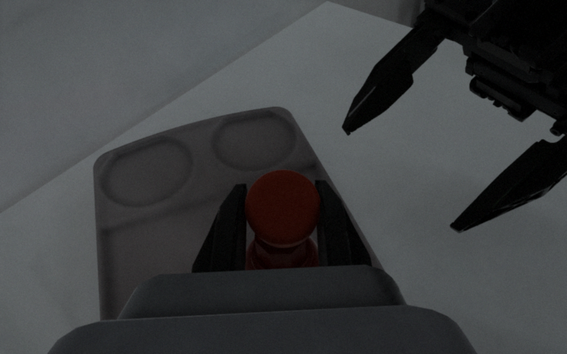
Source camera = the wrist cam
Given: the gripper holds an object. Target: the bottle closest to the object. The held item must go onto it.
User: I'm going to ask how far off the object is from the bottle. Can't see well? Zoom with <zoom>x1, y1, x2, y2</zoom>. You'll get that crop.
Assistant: <zoom>210, 170, 360, 320</zoom>
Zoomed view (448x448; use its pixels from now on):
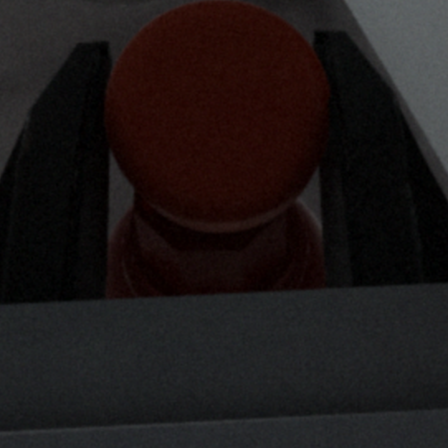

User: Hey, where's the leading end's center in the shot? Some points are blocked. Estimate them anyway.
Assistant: (220, 129)

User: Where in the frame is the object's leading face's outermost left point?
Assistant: (118, 137)

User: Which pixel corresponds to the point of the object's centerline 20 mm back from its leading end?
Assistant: (217, 104)

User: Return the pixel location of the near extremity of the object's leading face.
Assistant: (228, 232)

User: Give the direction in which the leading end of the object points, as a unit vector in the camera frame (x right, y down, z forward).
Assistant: [0.02, 0.26, 0.96]

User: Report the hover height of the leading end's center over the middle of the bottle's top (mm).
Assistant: 9.7 mm

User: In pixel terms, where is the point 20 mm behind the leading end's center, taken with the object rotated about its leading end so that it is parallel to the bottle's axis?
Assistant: (215, 48)

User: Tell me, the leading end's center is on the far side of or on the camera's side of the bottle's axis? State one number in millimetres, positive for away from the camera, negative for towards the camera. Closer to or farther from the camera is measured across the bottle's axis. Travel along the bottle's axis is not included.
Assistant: +3.0

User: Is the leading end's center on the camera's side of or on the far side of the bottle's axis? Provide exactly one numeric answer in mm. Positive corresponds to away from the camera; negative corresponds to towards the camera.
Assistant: +3.0

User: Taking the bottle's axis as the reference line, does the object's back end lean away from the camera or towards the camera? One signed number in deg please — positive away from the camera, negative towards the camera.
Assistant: -24
